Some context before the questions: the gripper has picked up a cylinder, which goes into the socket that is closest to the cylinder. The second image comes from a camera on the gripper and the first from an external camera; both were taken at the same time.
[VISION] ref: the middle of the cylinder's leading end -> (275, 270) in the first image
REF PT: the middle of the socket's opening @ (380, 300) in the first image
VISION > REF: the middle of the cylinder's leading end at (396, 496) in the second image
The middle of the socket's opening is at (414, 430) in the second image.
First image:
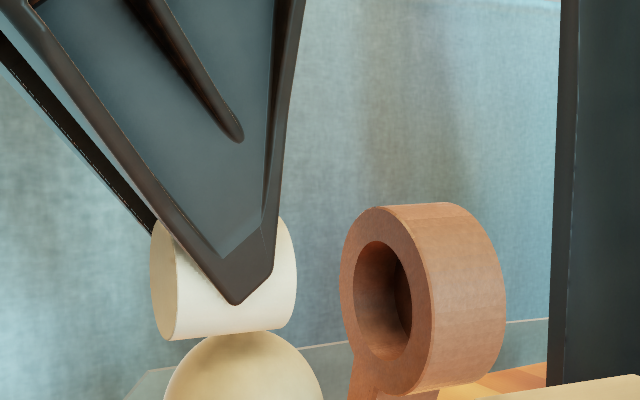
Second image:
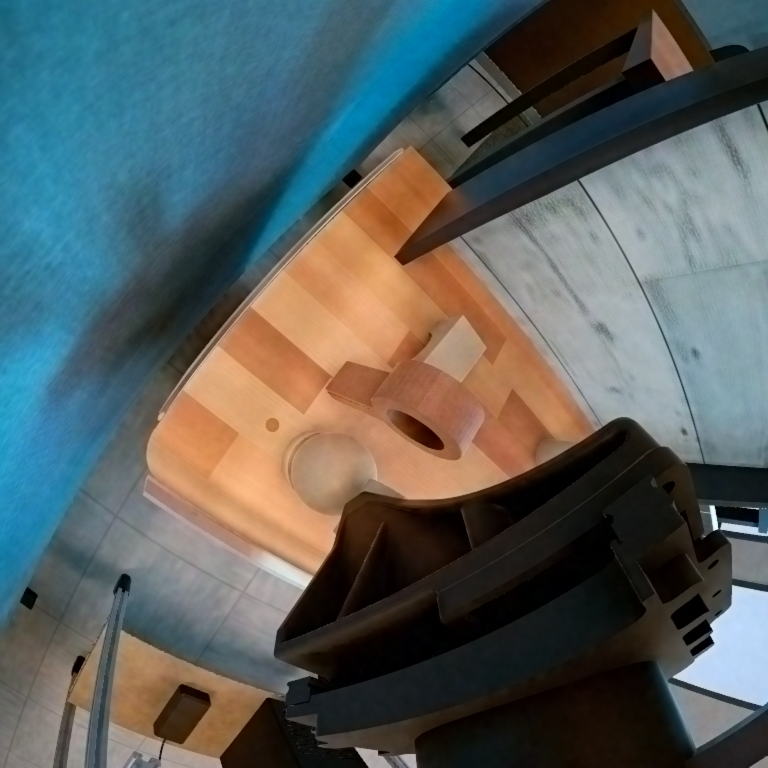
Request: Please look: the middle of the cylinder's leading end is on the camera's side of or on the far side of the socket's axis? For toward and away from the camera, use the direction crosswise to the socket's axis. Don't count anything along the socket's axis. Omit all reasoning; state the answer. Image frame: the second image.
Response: camera's side
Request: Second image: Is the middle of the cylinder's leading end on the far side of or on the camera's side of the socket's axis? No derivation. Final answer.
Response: camera's side
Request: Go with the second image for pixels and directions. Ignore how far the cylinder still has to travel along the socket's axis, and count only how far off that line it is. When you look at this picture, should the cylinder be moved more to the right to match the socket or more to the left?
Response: left
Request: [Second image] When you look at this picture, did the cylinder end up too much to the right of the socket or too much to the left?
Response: right
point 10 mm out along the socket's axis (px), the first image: (347, 304)
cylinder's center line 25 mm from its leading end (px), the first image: (175, 277)
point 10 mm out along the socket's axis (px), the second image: (403, 447)
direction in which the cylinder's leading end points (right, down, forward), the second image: [0.55, -0.76, 0.35]
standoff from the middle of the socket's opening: 32 mm
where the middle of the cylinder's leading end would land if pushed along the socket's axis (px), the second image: (435, 438)
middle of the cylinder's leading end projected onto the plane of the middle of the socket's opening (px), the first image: (387, 259)
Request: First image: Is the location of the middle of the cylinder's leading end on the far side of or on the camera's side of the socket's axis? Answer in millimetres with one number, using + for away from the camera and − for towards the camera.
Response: -7
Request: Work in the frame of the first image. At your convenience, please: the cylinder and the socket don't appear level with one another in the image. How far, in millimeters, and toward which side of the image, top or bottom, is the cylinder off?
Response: Toward the top, 11 mm
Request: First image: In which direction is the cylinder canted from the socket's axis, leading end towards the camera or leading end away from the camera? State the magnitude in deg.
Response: towards, 0.2°
